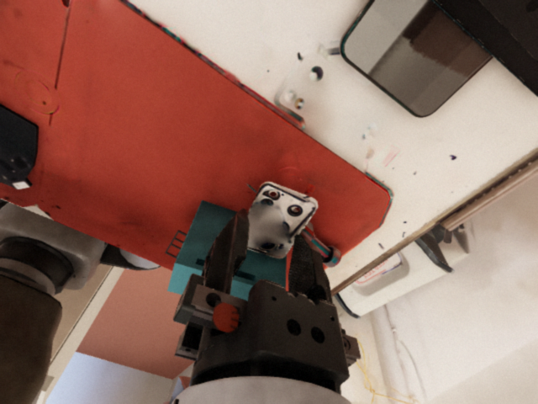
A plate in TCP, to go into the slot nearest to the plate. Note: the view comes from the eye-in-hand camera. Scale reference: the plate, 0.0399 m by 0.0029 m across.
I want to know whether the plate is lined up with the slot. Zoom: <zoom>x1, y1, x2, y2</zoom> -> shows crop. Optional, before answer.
<zoom>170, 150, 340, 320</zoom>
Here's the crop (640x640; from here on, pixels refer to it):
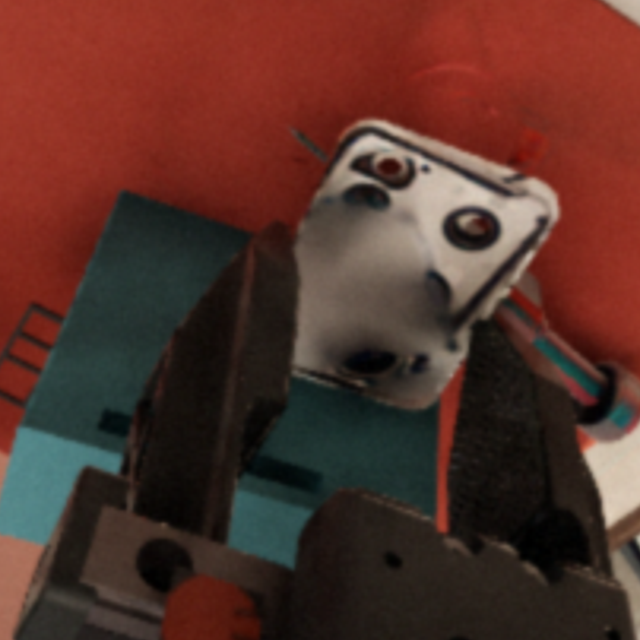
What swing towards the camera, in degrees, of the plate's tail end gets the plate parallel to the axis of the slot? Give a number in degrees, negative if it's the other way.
-1
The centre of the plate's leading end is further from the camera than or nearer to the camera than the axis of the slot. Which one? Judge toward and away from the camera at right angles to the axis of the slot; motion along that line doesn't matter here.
Further
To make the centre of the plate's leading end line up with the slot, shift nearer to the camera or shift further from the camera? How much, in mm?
26.6 mm nearer
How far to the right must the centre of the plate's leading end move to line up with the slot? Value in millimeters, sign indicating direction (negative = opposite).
-14.3
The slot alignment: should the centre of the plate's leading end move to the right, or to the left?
Left
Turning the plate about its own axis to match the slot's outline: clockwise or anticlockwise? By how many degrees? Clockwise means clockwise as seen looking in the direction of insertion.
1° clockwise
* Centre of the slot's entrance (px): (213, 452)
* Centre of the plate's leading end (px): (333, 383)
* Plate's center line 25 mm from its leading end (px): (380, 303)
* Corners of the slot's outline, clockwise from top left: (103, 407), (323, 473), (320, 495), (95, 429)
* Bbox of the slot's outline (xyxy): [95, 407, 323, 495]
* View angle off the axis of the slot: 37°
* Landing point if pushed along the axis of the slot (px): (331, 388)
